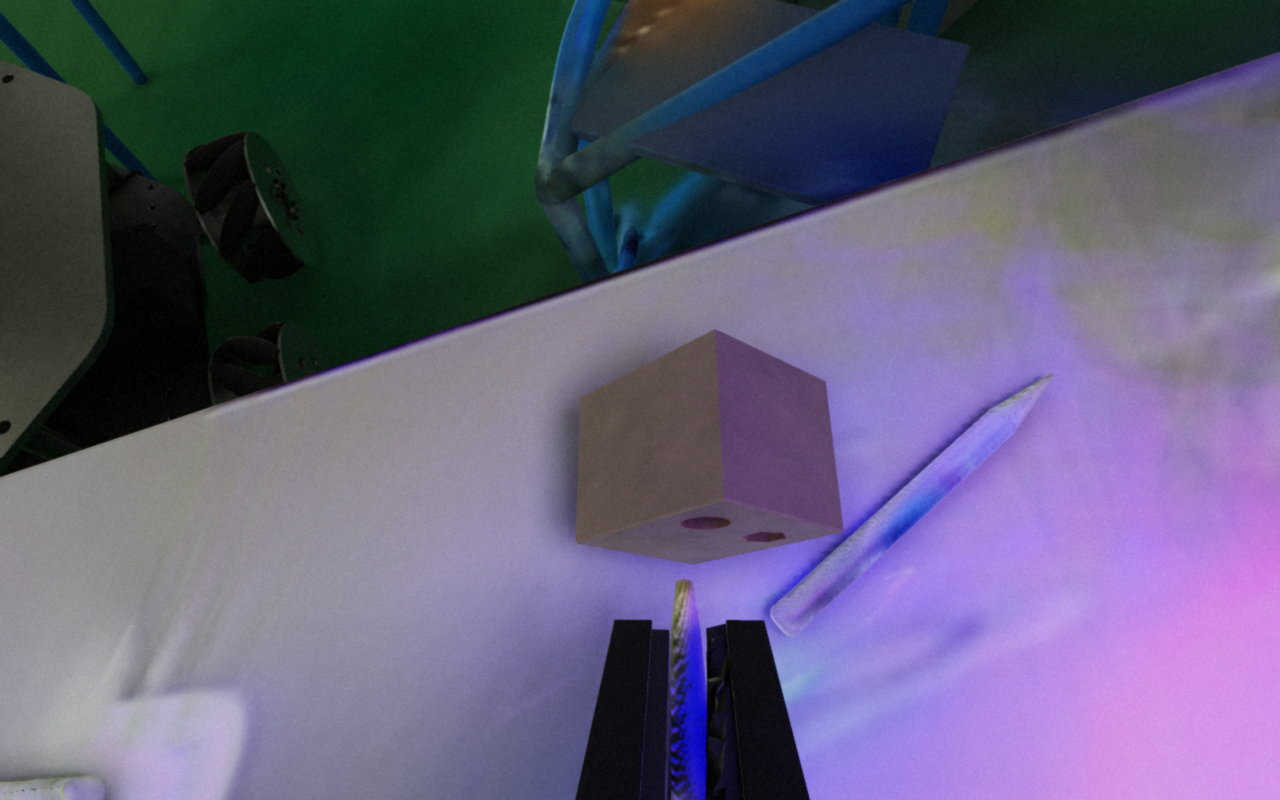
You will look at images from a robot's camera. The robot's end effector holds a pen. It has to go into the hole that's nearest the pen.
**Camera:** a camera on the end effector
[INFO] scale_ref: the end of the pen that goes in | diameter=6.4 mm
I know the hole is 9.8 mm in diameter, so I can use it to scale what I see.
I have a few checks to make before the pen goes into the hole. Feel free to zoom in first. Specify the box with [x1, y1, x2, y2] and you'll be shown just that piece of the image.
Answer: [560, 430, 910, 780]
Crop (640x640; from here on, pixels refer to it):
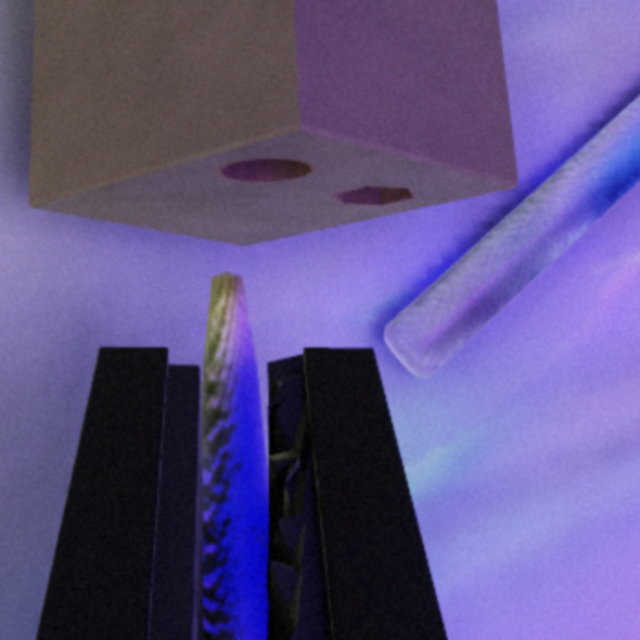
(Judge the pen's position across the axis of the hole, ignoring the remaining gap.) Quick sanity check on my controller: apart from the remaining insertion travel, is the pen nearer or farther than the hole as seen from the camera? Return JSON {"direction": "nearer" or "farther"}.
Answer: {"direction": "nearer"}
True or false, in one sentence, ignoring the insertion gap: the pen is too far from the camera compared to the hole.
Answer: False, it is not too far from the camera.
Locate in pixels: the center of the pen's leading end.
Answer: (227, 272)
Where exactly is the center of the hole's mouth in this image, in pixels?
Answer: (266, 170)
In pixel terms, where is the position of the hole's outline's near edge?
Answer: (266, 158)
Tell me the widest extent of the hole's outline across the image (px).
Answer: 90
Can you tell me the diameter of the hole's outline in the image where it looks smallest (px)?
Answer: 22
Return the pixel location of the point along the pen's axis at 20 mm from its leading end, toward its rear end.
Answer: (233, 477)
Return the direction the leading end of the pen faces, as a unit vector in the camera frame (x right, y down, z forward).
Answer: [-0.01, -0.93, 0.38]
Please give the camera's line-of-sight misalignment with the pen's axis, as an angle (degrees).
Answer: 82
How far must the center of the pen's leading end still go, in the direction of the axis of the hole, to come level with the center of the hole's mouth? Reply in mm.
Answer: 11 mm
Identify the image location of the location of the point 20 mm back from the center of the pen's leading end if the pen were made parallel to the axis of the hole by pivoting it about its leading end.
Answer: (233, 477)
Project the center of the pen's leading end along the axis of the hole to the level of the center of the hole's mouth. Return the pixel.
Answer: (224, 167)
